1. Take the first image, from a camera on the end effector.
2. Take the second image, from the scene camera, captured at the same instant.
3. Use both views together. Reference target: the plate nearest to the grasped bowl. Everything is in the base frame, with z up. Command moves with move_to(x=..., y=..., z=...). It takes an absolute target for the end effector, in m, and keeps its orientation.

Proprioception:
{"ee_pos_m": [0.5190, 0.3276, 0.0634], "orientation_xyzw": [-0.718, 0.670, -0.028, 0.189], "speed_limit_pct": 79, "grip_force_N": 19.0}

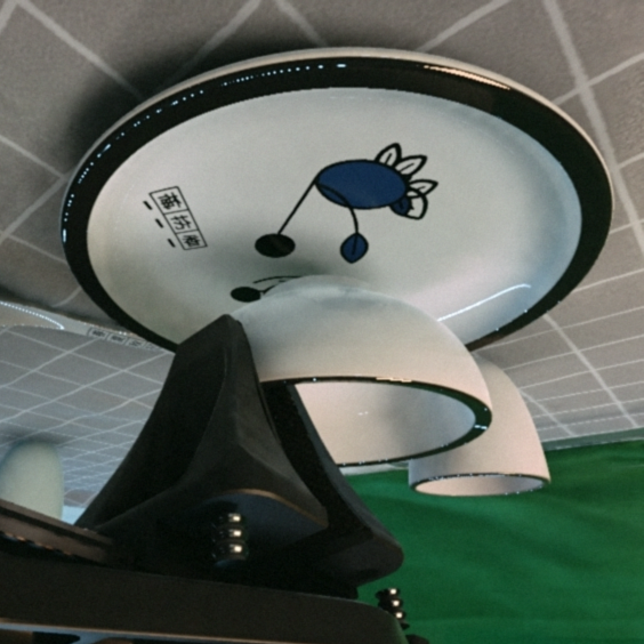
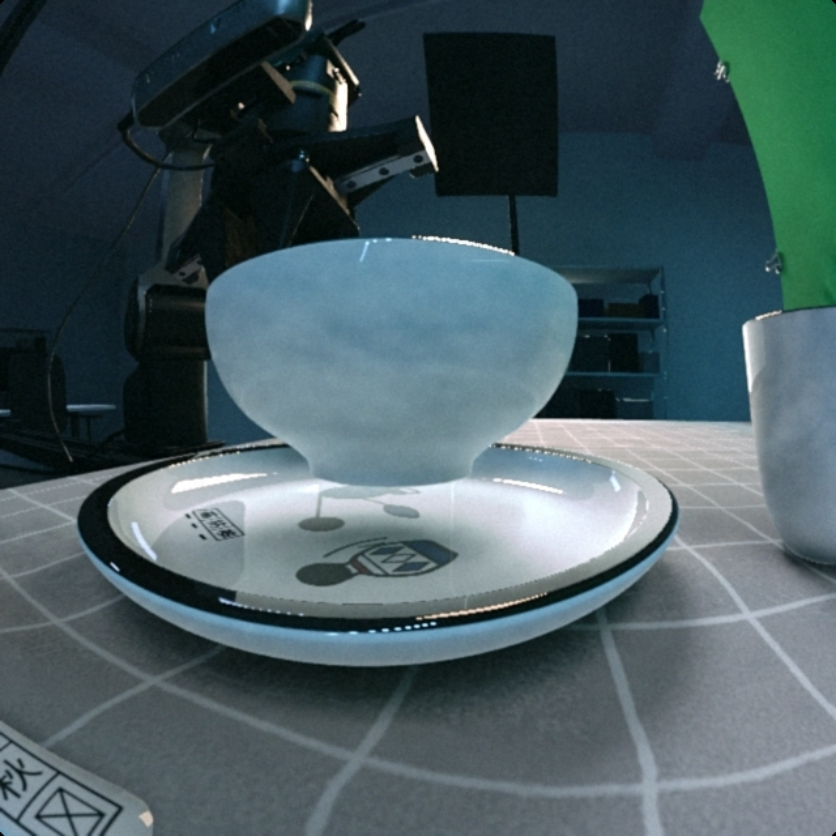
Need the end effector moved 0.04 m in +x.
move_to(x=0.5590, y=0.3276, z=0.0634)
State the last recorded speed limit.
79%
